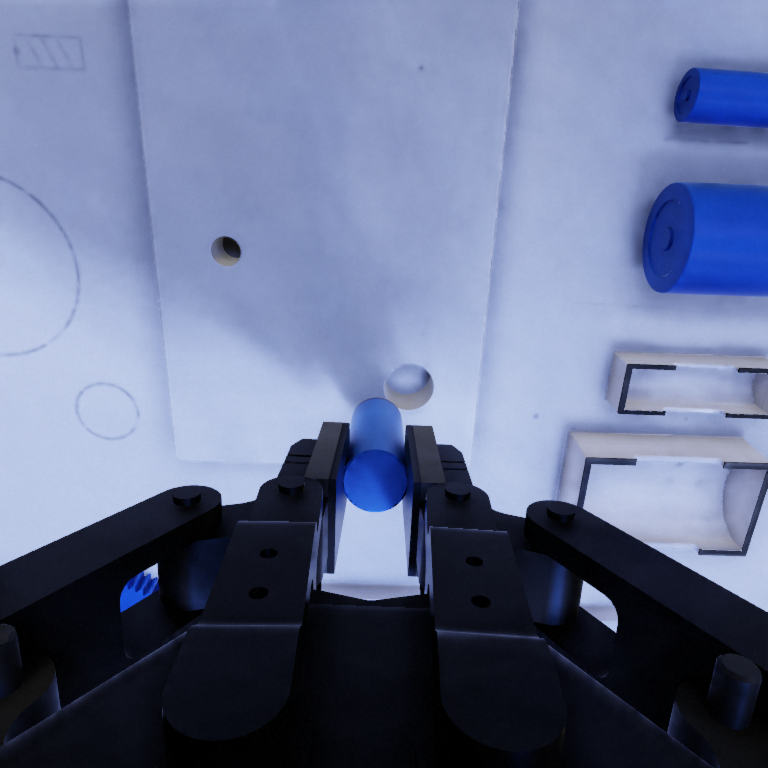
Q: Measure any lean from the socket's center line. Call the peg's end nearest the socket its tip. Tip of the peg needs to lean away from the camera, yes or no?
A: No
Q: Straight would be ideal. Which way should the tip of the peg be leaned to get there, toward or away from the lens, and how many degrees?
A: Toward the lens, 8°
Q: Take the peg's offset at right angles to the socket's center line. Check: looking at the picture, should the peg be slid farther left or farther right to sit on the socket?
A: Farther right
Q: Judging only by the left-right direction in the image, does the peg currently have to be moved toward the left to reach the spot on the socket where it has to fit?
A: No
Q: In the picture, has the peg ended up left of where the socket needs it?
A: Yes
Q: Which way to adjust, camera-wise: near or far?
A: Near.
